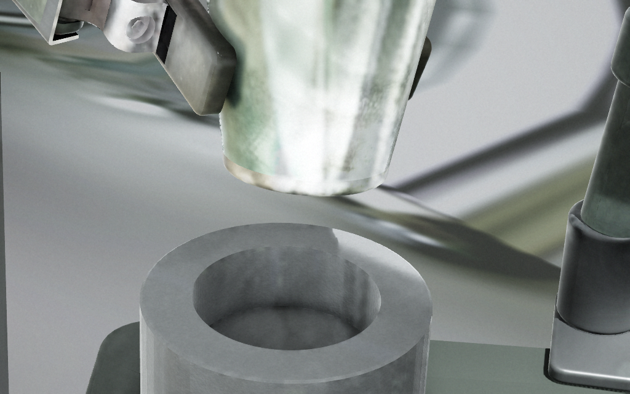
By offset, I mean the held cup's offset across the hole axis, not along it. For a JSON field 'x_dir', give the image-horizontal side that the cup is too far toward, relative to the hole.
right
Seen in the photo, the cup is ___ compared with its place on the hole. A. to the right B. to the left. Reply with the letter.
A
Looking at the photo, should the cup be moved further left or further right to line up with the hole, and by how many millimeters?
Further left, 3.7 mm
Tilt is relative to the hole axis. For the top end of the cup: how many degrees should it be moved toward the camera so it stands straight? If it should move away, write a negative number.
+11°
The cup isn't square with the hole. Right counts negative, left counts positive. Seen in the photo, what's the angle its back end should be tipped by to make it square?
2°
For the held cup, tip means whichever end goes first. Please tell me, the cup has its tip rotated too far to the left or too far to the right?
Too far to the left.
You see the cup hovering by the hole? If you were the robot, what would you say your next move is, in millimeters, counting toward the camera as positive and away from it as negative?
+13.8 mm
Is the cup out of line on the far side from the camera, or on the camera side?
On the far side from the camera, 13.8 mm.
